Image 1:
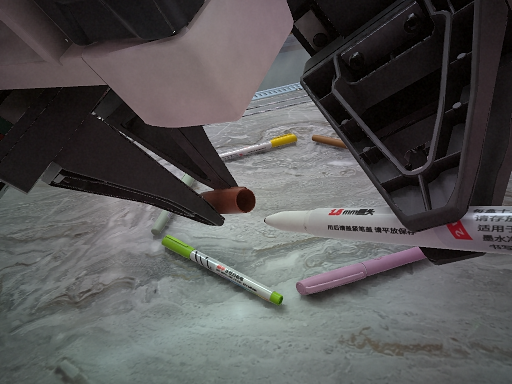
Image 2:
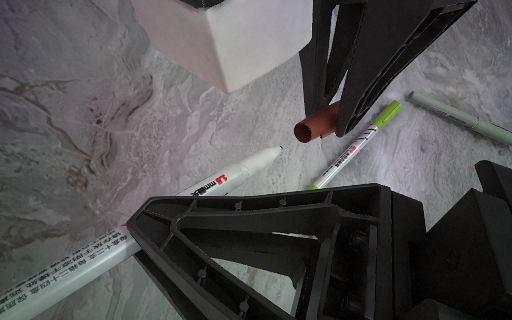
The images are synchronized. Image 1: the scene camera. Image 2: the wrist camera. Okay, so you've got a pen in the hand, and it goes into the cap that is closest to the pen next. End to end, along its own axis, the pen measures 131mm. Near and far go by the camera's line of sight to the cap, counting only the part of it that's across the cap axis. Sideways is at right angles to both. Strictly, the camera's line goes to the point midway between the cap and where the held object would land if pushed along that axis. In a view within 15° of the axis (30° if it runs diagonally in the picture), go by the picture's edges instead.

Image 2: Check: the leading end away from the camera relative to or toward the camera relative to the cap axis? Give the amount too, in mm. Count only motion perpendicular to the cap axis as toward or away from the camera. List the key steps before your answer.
Image 2: leading end at [281, 147], cap at [302, 132]
Image 1: leading end at [264, 220], cap at [245, 200]
Let g be the gap along the axis, d the offset away from image 2's camera, and s the offset downward in image 2
s ≈ 0.9 mm
In image 2 it looks 12.3 mm out along the axis: 0.64 g + 0.77 d = 12.3
In image 1 it looks 8.8 mm across the axis (down is positive): 0.93 d - 0.36 s = 8.8
Solving: g = 7.4 mm, d = 9.8 mm
Answer: Away, 9.8 mm
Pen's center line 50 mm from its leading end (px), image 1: [362, 224]
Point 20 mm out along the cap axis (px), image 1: [273, 199]
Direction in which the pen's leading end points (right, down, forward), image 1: [-0.57, 0.05, 0.82]
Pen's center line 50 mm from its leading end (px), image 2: [203, 194]
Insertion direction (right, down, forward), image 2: [0.66, -0.38, 0.64]
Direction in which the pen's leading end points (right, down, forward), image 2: [0.66, -0.39, 0.64]
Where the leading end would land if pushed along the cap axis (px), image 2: [290, 142]
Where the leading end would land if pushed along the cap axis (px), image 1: [255, 220]
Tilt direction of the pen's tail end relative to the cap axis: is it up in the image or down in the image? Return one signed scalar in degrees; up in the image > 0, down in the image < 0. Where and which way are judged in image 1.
0
